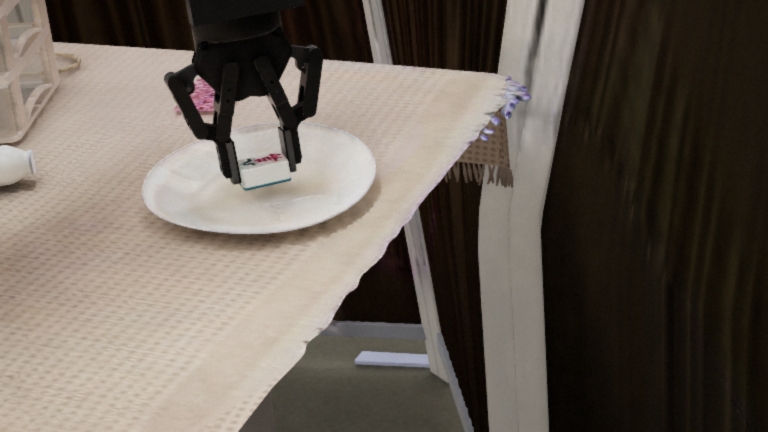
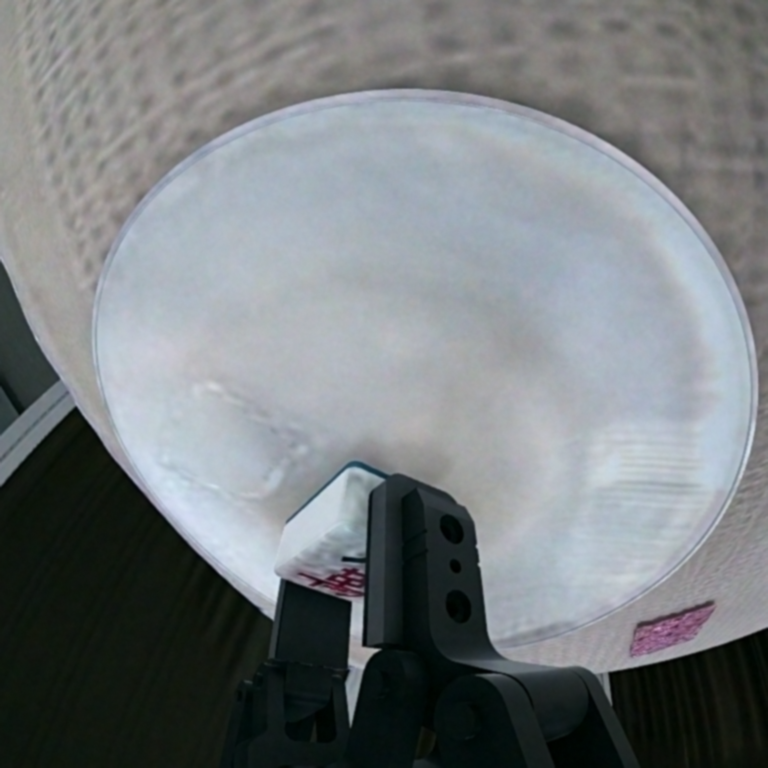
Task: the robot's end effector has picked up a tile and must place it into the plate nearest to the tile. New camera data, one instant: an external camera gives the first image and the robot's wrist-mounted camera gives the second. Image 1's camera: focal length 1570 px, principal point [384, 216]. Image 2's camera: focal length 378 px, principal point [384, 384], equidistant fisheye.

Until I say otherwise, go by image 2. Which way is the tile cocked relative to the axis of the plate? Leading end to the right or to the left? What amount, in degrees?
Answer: left, 7°
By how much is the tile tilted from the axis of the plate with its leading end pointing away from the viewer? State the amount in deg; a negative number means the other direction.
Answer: -2
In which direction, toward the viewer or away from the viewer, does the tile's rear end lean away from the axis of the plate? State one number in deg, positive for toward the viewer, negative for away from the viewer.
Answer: -2
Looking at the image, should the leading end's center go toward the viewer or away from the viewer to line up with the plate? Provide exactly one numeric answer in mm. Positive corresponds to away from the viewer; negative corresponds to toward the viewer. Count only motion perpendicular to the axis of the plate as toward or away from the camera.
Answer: -1
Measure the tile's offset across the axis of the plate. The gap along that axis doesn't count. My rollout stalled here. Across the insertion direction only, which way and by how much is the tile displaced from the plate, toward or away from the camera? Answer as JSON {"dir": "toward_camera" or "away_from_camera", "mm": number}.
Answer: {"dir": "away_from_camera", "mm": 1}
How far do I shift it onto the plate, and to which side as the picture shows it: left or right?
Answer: 1 mm to the right
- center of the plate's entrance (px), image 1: [262, 186]
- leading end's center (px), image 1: [264, 181]
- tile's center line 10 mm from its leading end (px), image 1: [262, 170]
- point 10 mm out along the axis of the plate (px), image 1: [261, 176]
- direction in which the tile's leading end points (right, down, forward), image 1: [0.14, 0.93, 0.33]
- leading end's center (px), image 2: [364, 515]
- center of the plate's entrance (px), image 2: [373, 499]
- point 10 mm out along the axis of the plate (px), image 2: [366, 527]
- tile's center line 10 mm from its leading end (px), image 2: [361, 545]
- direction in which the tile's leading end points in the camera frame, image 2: [0.07, -0.62, 0.78]
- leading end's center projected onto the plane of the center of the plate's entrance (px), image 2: [368, 501]
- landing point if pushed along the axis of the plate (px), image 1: [264, 186]
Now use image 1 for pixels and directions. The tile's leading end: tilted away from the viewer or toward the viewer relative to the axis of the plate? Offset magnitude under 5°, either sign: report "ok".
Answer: toward
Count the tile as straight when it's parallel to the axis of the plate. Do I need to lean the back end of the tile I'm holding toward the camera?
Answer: Yes.
